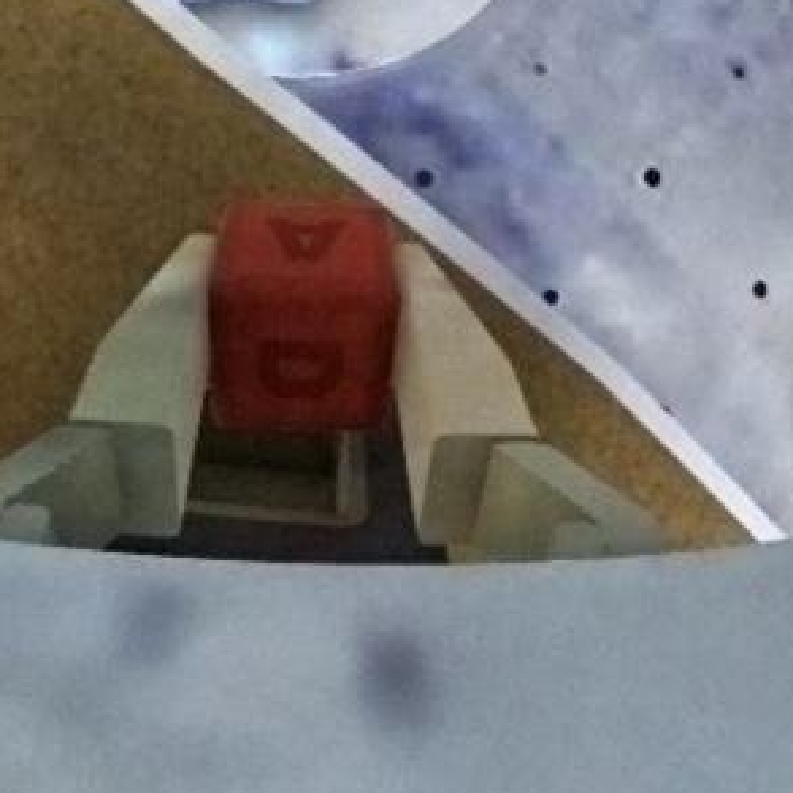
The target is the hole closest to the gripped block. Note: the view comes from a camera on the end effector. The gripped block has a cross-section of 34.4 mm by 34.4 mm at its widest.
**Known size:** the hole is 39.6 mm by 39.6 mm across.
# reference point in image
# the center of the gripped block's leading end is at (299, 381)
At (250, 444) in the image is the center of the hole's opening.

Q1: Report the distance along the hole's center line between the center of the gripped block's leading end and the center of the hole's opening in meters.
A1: 0.0088 m
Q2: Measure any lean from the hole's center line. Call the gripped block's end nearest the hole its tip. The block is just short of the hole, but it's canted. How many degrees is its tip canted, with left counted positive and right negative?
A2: -3.0°
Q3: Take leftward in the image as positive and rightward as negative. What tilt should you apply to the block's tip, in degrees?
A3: 3.0°
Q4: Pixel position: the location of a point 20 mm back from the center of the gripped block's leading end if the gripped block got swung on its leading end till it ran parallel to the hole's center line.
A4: (308, 295)
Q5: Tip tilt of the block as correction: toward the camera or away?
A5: As correction, the tip should be tilted 9.6° toward the camera.
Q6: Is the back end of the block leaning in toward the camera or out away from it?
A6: toward
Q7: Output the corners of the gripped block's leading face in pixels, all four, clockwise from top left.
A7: (228, 332), (373, 337), (383, 437), (214, 432)
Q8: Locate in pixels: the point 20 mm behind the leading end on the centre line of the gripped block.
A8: (303, 303)
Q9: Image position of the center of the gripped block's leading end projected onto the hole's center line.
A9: (253, 408)
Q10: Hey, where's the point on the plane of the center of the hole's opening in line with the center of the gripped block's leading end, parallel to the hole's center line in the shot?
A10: (296, 416)
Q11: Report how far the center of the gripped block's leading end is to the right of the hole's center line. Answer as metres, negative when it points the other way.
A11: 0.0090
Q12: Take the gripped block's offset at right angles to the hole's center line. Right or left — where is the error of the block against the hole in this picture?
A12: Right
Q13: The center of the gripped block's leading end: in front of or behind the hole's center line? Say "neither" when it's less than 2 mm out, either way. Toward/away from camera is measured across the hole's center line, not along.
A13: behind
